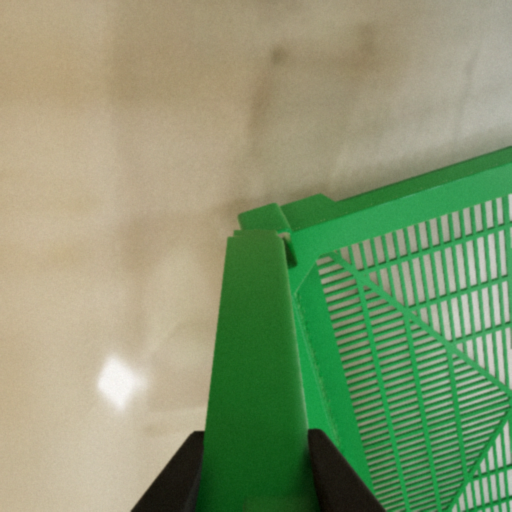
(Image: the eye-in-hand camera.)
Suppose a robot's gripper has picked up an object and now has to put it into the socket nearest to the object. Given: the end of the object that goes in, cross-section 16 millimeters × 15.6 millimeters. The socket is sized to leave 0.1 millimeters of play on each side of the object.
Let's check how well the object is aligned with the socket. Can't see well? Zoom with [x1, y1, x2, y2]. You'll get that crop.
[120, 80, 360, 320]
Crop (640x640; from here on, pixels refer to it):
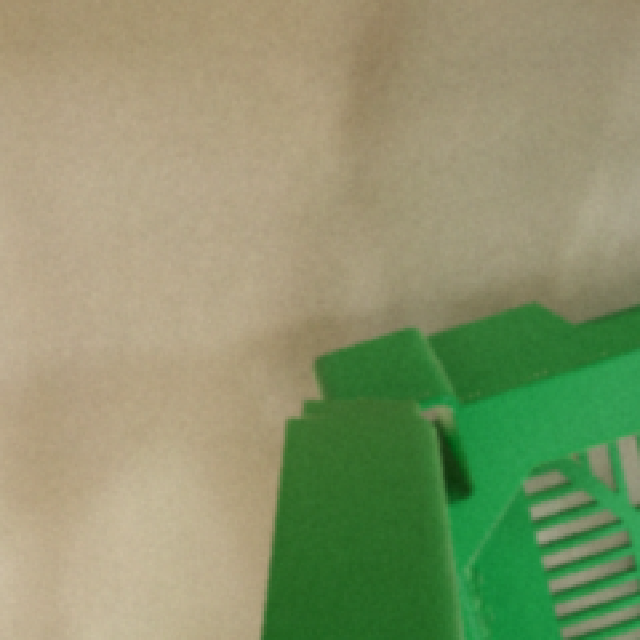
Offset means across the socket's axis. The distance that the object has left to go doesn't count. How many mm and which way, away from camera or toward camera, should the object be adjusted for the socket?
11.2 mm away from the camera.
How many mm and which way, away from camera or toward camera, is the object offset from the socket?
11.2 mm toward the camera.
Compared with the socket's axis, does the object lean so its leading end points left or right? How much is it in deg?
6.7 degrees right
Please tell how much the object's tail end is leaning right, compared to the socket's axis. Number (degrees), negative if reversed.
-6.7
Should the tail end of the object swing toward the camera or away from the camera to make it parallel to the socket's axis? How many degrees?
7.8 degrees away
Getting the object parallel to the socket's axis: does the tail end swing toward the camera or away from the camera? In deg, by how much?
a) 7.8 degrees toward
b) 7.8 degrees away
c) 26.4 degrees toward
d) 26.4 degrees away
b
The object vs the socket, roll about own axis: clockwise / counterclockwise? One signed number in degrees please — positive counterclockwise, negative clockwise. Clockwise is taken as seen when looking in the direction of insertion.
-15.2
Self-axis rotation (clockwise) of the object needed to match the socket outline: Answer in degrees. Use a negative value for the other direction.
-15.2
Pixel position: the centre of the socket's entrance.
[410, 467]
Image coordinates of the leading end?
[362, 453]
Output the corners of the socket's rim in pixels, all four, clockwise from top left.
[342, 437], [450, 402], [475, 496], [371, 529]
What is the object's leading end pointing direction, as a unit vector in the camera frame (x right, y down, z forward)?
[0.00, -0.38, 0.92]
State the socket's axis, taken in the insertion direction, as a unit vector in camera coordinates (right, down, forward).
[-0.16, -0.46, 0.88]
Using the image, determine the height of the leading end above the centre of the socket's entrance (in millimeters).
11.7
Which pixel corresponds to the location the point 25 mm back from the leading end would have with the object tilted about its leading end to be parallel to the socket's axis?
[395, 545]
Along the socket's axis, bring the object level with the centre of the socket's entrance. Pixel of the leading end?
[349, 416]
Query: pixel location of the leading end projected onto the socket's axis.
[425, 505]
